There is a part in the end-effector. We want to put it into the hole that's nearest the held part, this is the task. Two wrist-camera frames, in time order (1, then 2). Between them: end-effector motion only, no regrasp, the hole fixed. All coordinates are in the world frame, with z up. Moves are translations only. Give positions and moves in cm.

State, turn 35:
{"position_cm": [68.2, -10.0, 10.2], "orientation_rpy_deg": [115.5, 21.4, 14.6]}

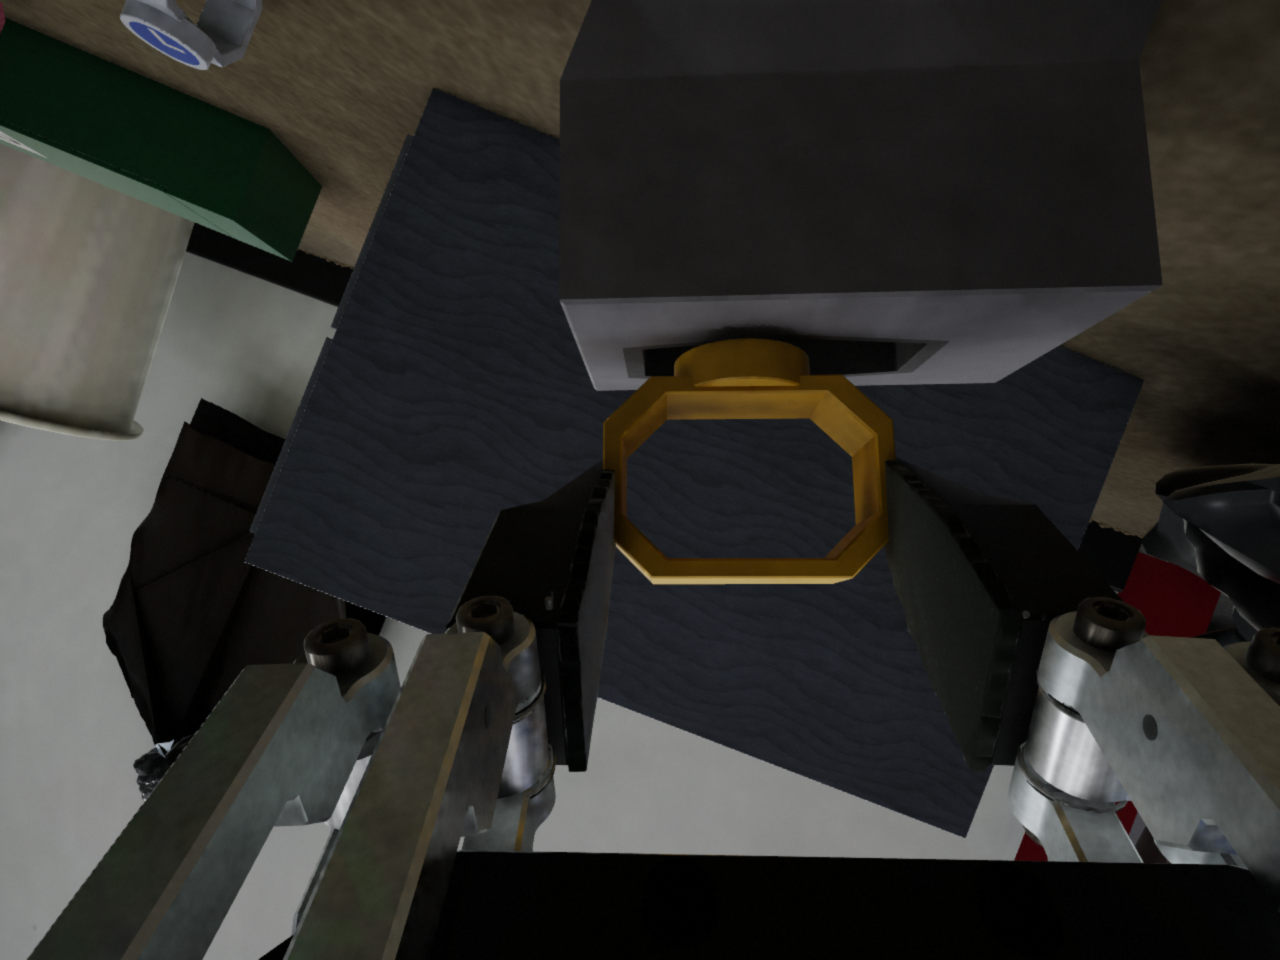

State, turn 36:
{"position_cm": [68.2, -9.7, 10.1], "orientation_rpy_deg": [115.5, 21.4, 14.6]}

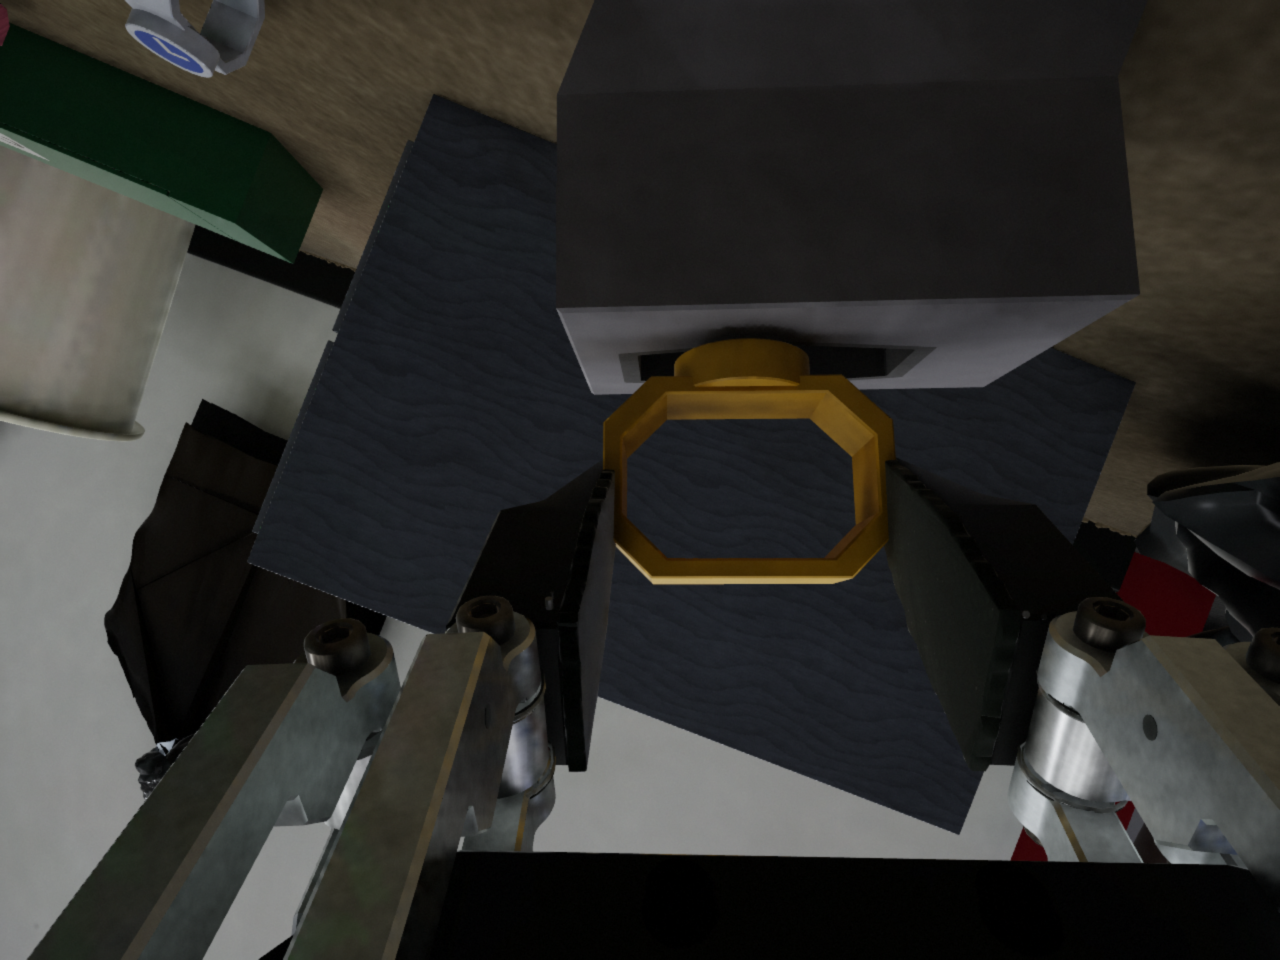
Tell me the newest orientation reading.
[115.5, 21.4, 14.6]
